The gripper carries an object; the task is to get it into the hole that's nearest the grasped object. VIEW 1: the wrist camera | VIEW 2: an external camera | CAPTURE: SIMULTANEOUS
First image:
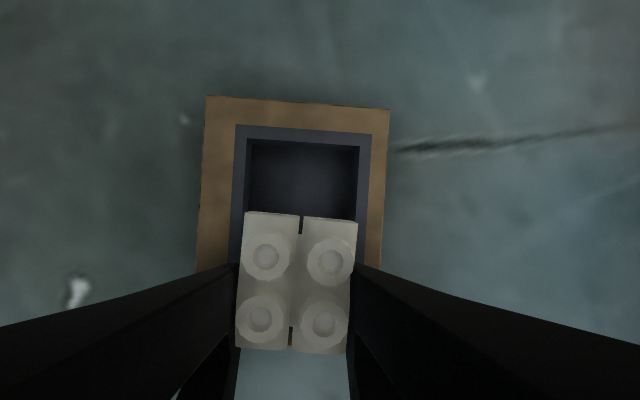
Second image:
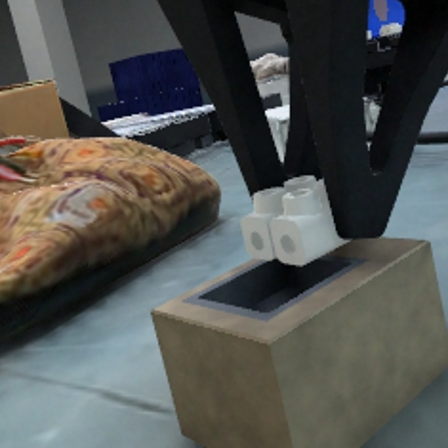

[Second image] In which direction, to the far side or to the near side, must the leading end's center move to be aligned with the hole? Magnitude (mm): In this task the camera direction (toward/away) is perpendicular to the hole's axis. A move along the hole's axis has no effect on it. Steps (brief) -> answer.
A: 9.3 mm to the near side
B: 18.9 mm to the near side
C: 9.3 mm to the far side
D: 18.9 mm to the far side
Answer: Leading end at (311, 244), hole at (274, 280)
Gap along the axis ≈ 3.6 mm
Pushed straight in, it lands at (314, 258)
Its miss has a component of 12.9 px to the far side
Scale that way ≈ 1.39 px/mm
Offset = 12.9 / 1.39 = 9.3 mm
=> A

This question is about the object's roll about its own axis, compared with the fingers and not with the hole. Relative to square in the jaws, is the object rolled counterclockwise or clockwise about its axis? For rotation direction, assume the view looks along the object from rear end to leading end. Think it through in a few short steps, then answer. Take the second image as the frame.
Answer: Across its leading end, its midline runs from (276, 261) to (343, 228)
Square in the fingers, that would run from (279, 262) to (340, 227)
So it's rolled about 5° clockwise
=> Clockwise

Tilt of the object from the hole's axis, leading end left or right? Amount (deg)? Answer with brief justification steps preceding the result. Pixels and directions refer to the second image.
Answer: Leading end at (311, 244)
10 mm back along its center line: (303, 204)
If it were straight, that would be at (303, 204)
The difference has a component of 0.3 px right
At about 4.18 px/mm, that's 0.3 / 4.18 = 0.1 mm
Its rear end leans asin(0.1 / 10) = 1° that way, so its leading end points left
=> Left, 1°

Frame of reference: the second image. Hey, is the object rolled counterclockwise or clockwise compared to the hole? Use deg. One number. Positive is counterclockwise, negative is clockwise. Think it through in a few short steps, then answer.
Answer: Across its leading end, its midline runs from (276, 261) to (343, 228)
Matched to the hole, that would run from (277, 262) to (342, 227)
So it's rolled about 2° clockwise
=> -2

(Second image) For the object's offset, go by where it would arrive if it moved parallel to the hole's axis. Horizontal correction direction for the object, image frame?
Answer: left

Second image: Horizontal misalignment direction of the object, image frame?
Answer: right

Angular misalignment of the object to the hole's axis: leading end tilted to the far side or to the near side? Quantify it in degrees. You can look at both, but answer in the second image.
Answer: 0°
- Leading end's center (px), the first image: (296, 272)
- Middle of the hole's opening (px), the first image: (300, 205)
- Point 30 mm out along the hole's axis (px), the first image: (302, 210)
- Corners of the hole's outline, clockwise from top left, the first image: (246, 138), (359, 146), (352, 270), (239, 265)
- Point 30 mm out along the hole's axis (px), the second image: (245, 152)
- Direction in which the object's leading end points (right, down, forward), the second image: [0.21, 0.97, 0.13]
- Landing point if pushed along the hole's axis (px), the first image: (296, 269)

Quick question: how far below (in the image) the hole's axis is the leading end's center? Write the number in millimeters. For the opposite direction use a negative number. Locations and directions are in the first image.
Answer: 13.8

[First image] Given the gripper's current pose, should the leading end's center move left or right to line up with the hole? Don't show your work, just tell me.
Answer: Right

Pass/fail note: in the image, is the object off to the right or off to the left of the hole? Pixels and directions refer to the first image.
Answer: Off to the left
